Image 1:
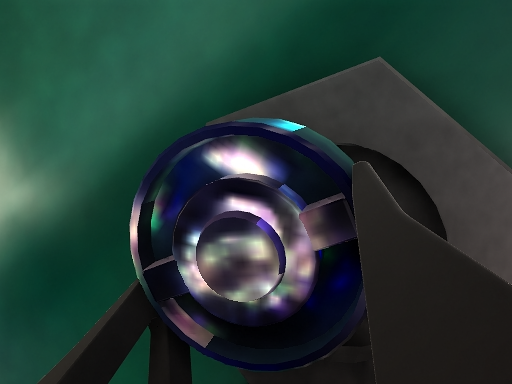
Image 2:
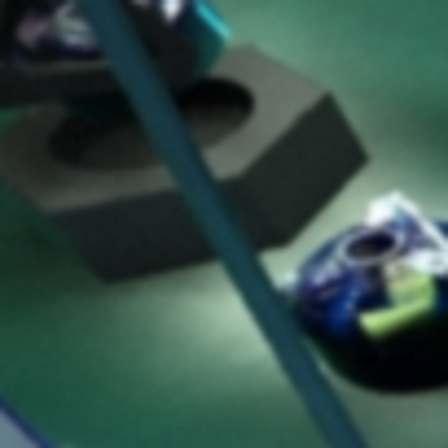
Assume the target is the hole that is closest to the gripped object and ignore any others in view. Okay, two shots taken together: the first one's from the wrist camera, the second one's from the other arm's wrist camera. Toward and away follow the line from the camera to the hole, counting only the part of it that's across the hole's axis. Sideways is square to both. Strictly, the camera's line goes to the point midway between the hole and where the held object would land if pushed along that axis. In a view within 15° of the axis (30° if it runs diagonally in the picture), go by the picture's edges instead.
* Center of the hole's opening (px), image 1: (328, 252)
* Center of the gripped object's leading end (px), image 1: (264, 232)
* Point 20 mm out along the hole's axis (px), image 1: (310, 265)
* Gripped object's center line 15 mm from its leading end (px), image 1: (247, 249)
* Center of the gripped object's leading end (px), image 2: (141, 60)
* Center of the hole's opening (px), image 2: (154, 121)
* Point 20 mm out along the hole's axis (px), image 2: (119, 74)
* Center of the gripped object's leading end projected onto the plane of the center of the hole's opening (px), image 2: (167, 98)
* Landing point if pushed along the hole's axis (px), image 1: (283, 226)
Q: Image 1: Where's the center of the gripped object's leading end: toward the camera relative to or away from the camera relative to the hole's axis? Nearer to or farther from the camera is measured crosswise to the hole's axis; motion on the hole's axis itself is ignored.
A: Away
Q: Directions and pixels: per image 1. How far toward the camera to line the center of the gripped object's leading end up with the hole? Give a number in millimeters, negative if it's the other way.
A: 9.8
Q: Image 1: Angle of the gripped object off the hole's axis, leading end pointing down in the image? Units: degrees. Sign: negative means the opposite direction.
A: -11
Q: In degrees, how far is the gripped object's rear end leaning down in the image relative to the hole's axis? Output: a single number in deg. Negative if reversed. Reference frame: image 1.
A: 11
